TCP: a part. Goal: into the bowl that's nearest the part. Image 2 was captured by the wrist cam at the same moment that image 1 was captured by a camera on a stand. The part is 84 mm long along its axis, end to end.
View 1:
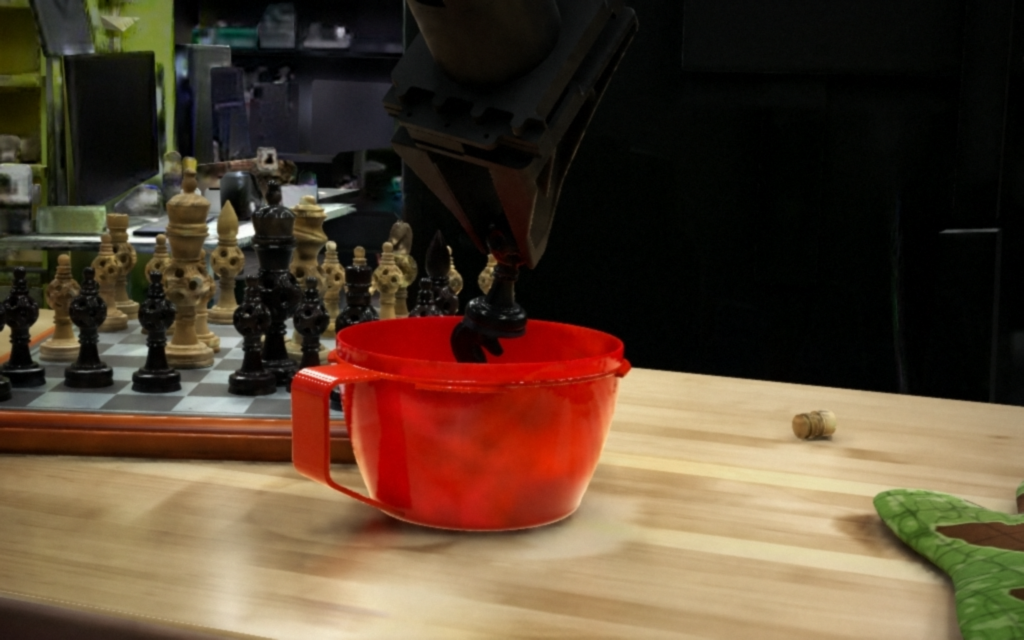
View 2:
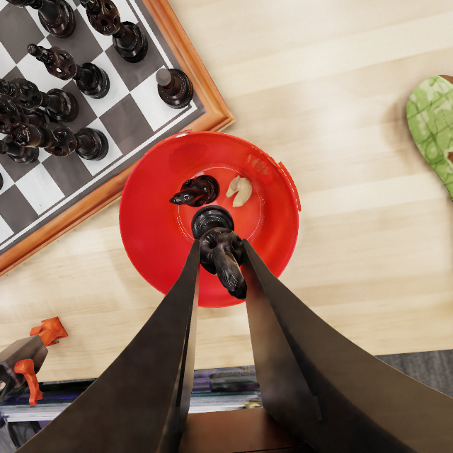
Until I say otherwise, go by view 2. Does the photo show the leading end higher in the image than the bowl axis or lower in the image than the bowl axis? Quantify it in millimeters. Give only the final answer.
2.5 mm higher
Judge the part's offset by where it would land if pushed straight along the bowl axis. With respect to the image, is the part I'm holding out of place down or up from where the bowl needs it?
up
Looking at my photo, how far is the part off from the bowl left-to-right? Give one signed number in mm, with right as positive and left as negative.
+6.0 mm
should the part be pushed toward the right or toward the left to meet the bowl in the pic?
toward the left
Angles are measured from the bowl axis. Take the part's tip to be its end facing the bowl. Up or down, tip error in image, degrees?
Up 4.3°
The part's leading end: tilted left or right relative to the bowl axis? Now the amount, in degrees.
13.6 degrees left
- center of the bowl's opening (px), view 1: x=480, y=338
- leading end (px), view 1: x=494, y=326
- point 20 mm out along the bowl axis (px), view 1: x=481, y=297
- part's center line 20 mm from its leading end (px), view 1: x=502, y=287
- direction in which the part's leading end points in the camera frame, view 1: [-0.20, 0.92, 0.33]
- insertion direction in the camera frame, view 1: [-0.03, 0.99, 0.16]
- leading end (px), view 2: x=212, y=225
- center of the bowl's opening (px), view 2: x=205, y=226
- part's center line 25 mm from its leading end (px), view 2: x=216, y=237
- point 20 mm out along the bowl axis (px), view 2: x=200, y=233
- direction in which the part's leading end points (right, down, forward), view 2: [-0.15, -0.30, 0.94]
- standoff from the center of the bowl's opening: 6.2 mm
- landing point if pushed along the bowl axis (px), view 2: x=213, y=223
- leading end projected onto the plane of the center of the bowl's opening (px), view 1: x=493, y=339
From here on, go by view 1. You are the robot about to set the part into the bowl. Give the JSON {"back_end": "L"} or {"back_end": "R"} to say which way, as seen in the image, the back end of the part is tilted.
{"back_end": "R"}
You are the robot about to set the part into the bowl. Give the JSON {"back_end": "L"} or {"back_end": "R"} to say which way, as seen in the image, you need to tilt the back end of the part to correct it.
{"back_end": "L"}
